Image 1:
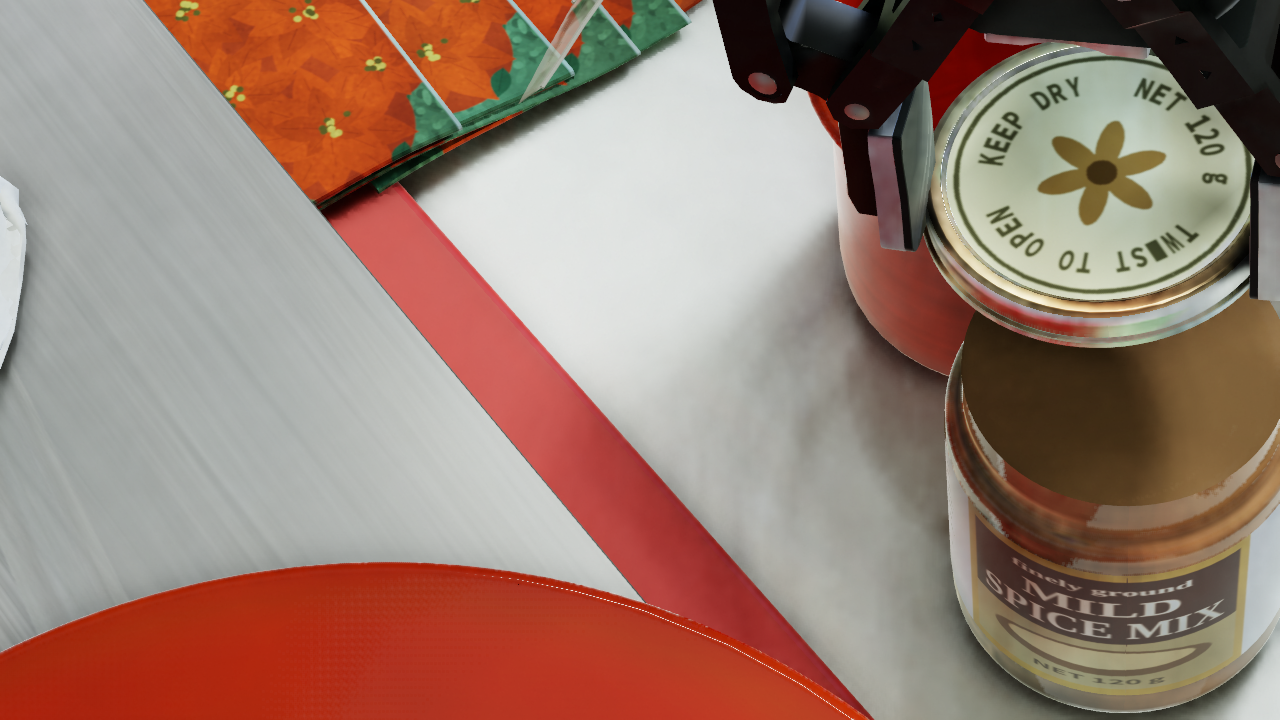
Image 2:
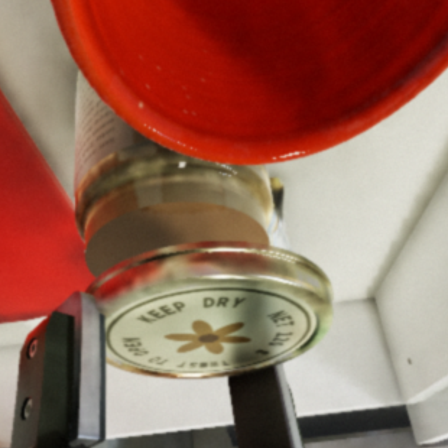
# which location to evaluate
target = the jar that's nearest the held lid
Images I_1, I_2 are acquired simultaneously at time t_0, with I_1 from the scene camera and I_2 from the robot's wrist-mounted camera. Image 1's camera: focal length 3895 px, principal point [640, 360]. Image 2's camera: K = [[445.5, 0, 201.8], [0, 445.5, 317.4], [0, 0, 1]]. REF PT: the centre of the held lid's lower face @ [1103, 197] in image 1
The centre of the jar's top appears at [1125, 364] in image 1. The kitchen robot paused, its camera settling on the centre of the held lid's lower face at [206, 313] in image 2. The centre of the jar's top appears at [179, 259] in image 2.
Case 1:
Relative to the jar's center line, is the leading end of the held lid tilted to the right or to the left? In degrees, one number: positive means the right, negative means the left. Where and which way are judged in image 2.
+1
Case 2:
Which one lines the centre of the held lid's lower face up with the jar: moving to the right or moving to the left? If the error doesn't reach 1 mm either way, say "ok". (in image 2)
left
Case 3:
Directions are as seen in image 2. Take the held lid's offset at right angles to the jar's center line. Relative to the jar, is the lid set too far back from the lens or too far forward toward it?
Too far forward toward the lens, 19.3 mm.
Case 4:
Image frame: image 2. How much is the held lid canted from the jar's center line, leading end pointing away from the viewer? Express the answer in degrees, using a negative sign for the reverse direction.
+3
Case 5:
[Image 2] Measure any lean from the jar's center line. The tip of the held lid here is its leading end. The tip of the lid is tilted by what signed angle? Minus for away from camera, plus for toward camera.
-3°
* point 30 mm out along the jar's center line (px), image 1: [1127, 283]
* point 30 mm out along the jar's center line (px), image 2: [185, 335]
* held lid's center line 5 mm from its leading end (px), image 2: [207, 328]
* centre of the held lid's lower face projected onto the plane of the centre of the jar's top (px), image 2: [197, 227]
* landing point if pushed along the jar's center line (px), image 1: [1102, 282]
